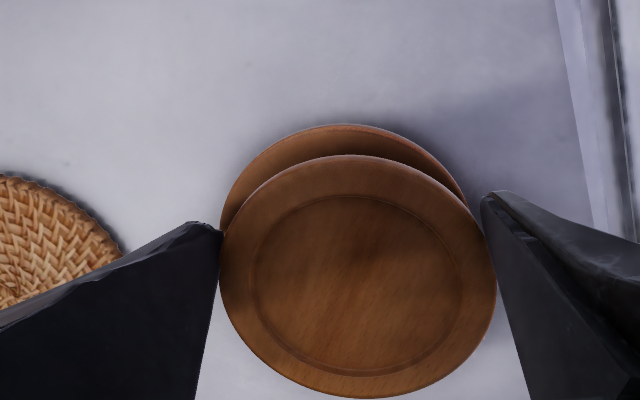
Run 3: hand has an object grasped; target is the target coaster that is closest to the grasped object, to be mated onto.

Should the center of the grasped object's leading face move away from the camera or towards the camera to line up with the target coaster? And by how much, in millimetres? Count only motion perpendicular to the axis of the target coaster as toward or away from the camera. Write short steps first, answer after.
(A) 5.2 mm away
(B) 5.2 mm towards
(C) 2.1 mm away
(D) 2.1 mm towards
Leading end at (353, 281), target coaster at (342, 255)
Gap along the axis ≈ 7.0 mm
Pushed straight on, it lands at (355, 271)
Its miss has a component of 13.1 px away from the camera
Scale that way ≈ 2.5 px/mm
Offset = 13.1 / 2.5 = 5.2 mm
=> B

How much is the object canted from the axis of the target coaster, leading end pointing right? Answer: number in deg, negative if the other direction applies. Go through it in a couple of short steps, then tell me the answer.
Leading end at (353, 281)
10 mm back along its center line: (351, 298)
If it were straight, that would be at (351, 297)
The difference has a component of 0.5 px right
At about 3.12 px/mm, that's 0.5 / 3.12 = 0.2 mm
Its back end leans asin(0.2 / 10) = 1° that way, so its leading end points left
=> -1

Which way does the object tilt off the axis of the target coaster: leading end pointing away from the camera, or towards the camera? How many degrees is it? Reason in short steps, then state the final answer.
Leading end at (353, 281)
10 mm back along its center line: (351, 298)
If it were straight, that would be at (351, 297)
The difference has a component of 0.9 px away from the camera
At about 2.66 px/mm, that's 0.9 / 2.66 = 0.3 mm
Its back end leans asin(0.3 / 10) = 2° that way, so its leading end points towards the camera
=> Towards, 2 deg
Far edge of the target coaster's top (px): (326, 359)
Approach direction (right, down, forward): [0.14, -0.35, 0.93]
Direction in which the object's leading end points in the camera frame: [0.13, -0.39, 0.91]
